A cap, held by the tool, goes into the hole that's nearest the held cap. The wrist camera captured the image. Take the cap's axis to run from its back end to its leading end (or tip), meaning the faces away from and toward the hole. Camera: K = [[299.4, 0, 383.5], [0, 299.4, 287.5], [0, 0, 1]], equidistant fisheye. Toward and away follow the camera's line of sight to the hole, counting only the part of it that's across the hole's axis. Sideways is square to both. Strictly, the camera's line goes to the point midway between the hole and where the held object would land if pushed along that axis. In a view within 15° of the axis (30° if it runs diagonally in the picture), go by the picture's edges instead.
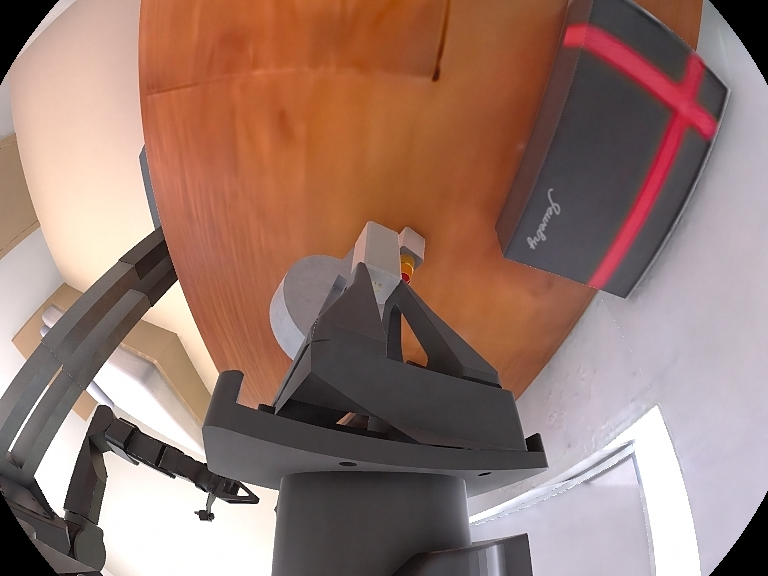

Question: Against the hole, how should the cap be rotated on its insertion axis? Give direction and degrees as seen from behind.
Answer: Clockwise 10°

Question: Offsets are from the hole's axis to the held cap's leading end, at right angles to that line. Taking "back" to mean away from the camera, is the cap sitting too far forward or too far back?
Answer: too far forward

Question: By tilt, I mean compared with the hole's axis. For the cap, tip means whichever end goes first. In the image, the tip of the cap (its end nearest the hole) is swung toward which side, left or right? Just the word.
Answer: right
